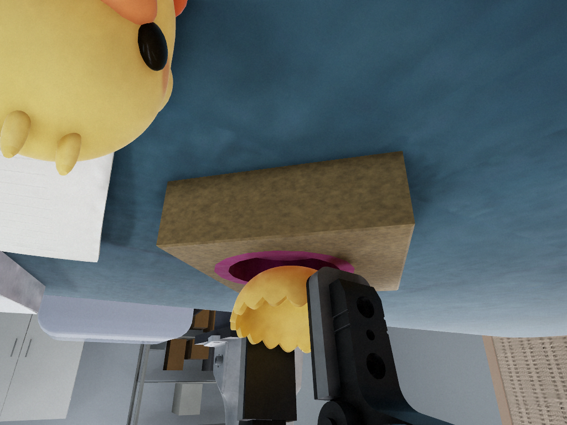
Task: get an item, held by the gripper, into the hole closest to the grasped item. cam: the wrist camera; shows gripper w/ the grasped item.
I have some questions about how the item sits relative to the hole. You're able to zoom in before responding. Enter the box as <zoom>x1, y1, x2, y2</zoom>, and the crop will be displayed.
<zoom>150, 130, 420, 400</zoom>
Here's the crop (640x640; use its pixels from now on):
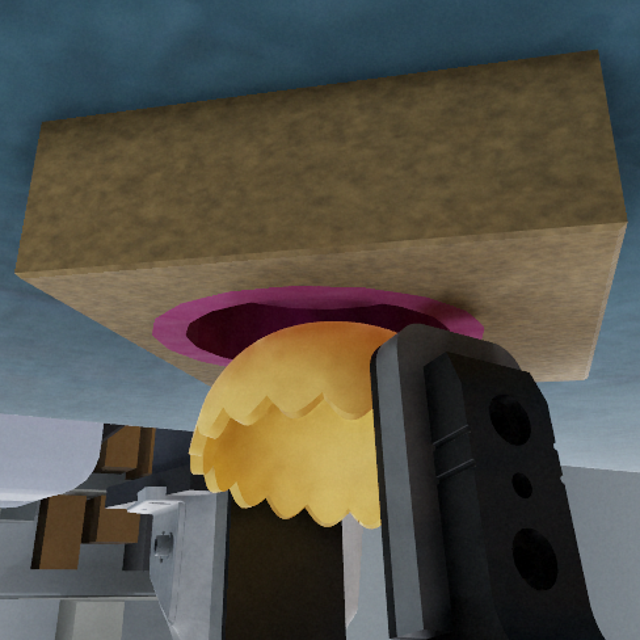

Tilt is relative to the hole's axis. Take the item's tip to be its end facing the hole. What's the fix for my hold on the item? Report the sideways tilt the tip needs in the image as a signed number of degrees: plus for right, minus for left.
-3.9°

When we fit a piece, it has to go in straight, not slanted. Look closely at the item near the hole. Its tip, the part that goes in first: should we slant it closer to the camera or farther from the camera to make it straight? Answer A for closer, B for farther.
A
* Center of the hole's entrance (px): (317, 338)
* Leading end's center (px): (344, 359)
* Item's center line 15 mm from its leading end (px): (338, 444)
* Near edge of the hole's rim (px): (315, 298)
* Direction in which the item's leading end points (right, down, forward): [0.08, -0.76, 0.65]
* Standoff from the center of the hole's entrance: 4 mm
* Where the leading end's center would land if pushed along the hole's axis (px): (344, 338)
